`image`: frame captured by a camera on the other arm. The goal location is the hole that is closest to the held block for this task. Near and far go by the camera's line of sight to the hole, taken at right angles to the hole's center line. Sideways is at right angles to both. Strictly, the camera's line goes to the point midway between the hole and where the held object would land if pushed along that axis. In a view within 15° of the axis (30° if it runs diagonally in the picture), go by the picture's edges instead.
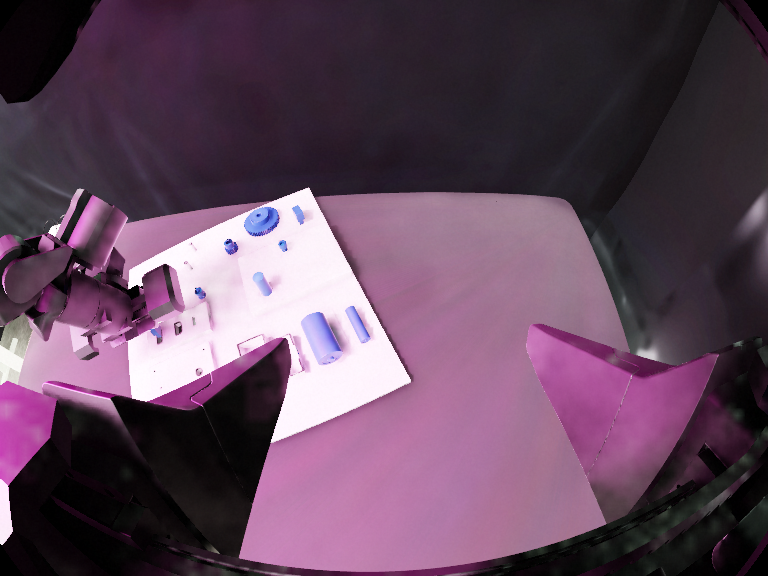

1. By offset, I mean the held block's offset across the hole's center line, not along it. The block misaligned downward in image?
No

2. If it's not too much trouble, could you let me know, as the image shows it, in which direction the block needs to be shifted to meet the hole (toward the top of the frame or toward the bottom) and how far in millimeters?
Toward the bottom of the frame, 6.4 mm

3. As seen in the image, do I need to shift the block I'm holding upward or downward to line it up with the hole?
downward

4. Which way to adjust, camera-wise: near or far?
Near.

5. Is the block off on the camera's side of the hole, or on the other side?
the other side

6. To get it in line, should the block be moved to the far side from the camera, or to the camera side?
To the camera side, 3.8 mm.
